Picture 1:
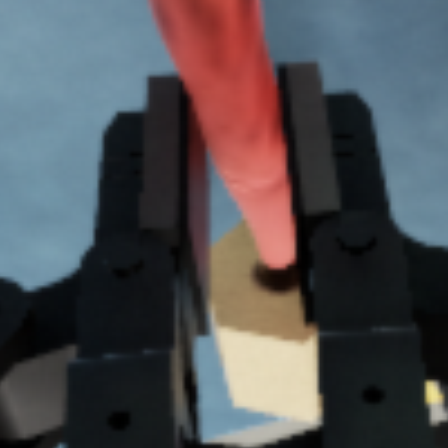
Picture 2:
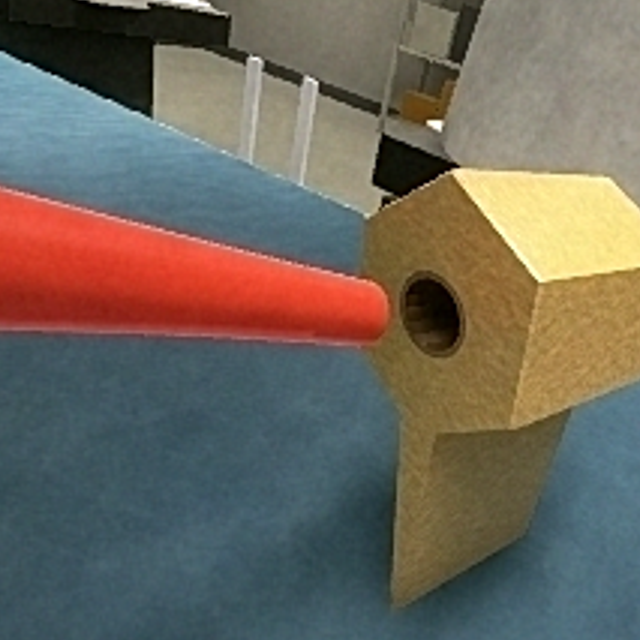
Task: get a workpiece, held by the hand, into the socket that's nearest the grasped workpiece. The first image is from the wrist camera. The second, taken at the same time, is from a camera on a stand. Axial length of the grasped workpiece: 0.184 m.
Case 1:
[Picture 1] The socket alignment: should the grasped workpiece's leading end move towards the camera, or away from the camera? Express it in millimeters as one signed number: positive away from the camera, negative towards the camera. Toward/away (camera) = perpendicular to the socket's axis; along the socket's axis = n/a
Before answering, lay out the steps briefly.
Picture 1: leading end at (278, 250), socket at (280, 272)
Picture 2: leading end at (365, 314), socket at (430, 315)
Let g be the gap along the axis, d the offset away from picture 1's camera, and s the offset to the right in picture 1
s ≈ 0.0 mm
In picture 1 it looks 4.9 mm out along the axis: 0.55 g + 0.84 d = 4.9
In picture 2 it looks -1.5 mm across the axis (down is positive): 0.82 d - 0.57 s = -1.5
Solving: g = 11.7 mm, d = -1.8 mm
Answer: 1.8
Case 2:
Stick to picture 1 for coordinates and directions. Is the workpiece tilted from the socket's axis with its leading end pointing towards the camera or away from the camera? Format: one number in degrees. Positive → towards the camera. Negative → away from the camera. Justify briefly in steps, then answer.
Leading end at (278, 250)
50 mm back along its center line: (262, 161)
If it were straight, that would be at (259, 95)
The difference has a component of 59.0 px towards the camera
At about 4.36 px/mm, that's 59.0 / 4.36 = 13.5 mm
Its rear end leans asin(13.5 / 50) = 16° that way, so its leading end points away from the camera
Answer: -16
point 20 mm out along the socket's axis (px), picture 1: (274, 221)
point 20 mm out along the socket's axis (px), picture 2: (304, 336)
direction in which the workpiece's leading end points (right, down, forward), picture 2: [0.62, 0.06, 0.78]
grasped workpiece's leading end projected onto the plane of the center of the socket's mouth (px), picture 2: (434, 303)
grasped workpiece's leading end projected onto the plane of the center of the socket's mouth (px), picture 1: (281, 279)
